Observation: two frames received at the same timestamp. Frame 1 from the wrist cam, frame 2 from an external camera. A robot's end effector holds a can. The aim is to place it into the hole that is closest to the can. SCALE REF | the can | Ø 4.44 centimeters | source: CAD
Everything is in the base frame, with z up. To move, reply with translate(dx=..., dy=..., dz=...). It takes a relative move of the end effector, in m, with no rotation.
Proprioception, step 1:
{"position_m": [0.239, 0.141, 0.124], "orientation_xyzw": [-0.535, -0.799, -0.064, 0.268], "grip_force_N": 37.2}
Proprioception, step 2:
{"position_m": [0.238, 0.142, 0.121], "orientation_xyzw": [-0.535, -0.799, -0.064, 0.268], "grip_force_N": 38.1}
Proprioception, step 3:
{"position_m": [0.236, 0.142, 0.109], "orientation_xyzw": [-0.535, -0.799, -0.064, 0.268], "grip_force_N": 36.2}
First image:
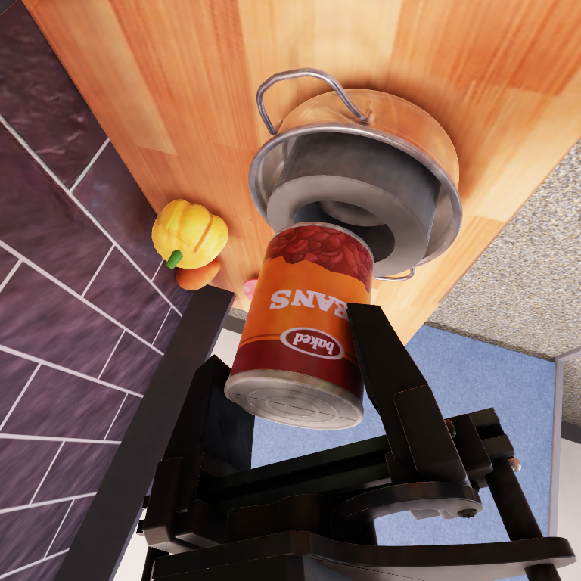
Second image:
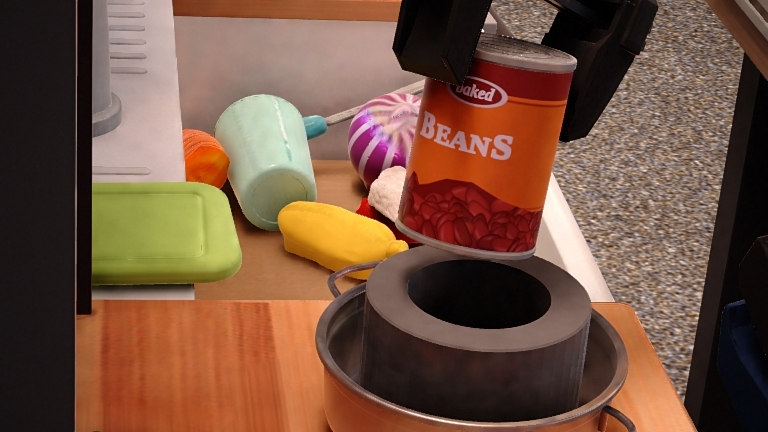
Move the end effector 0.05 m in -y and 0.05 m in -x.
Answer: translate(dx=-0.050, dy=-0.050, dz=0.000)
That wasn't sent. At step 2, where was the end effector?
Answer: [0.238, 0.142, 0.121]
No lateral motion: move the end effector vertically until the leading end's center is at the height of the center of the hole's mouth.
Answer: translate(dx=0.000, dy=0.000, dz=-0.017)
